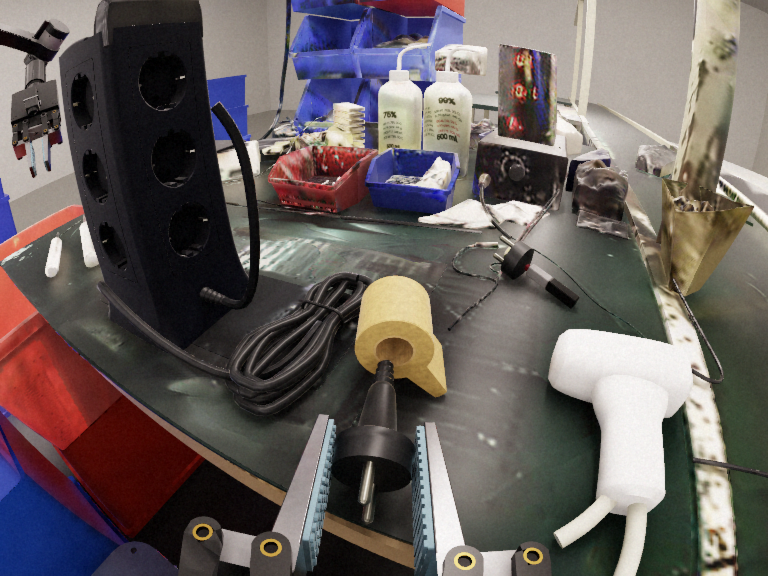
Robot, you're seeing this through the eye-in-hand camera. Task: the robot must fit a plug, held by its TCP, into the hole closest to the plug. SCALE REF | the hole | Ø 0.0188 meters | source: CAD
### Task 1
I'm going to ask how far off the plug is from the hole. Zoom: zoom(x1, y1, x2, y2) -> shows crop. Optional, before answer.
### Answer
zoom(330, 300, 470, 440)
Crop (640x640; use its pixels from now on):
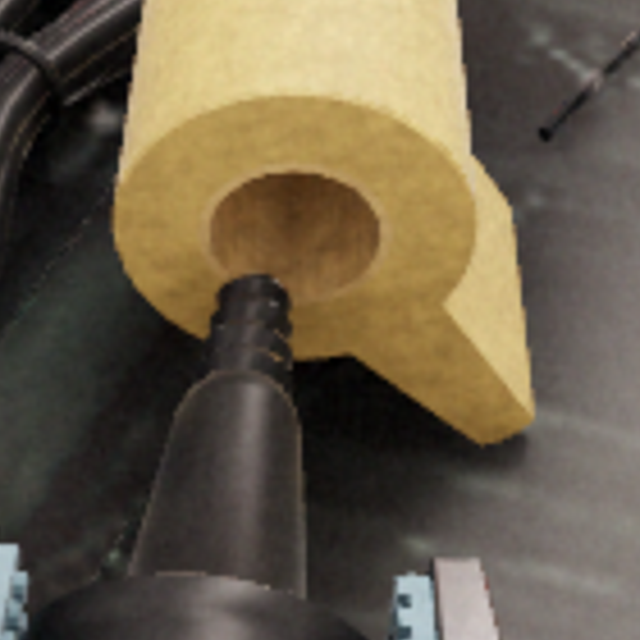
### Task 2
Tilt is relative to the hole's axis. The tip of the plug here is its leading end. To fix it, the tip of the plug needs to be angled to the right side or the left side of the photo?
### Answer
It needs to be angled to the left side.
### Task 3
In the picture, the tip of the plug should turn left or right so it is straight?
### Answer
left
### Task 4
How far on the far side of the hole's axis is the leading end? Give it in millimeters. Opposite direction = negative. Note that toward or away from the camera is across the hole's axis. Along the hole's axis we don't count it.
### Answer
5.7
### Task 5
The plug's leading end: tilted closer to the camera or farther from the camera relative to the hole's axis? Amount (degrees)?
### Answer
closer, 1°
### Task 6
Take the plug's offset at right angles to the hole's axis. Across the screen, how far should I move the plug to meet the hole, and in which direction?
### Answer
4.1 mm to the right
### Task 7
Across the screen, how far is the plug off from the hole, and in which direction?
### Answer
4.1 mm to the left
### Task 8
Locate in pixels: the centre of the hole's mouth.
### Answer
[295, 236]
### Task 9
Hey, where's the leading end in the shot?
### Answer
[256, 283]
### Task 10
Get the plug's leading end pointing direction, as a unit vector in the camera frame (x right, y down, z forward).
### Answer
[0.10, -0.56, 0.83]
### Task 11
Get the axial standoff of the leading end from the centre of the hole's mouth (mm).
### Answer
1.9 mm
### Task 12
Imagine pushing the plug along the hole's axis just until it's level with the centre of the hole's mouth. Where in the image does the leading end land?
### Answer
[256, 271]
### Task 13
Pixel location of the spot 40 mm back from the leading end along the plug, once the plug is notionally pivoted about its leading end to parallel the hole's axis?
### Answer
[241, 573]
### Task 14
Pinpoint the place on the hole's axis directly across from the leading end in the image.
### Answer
[294, 248]
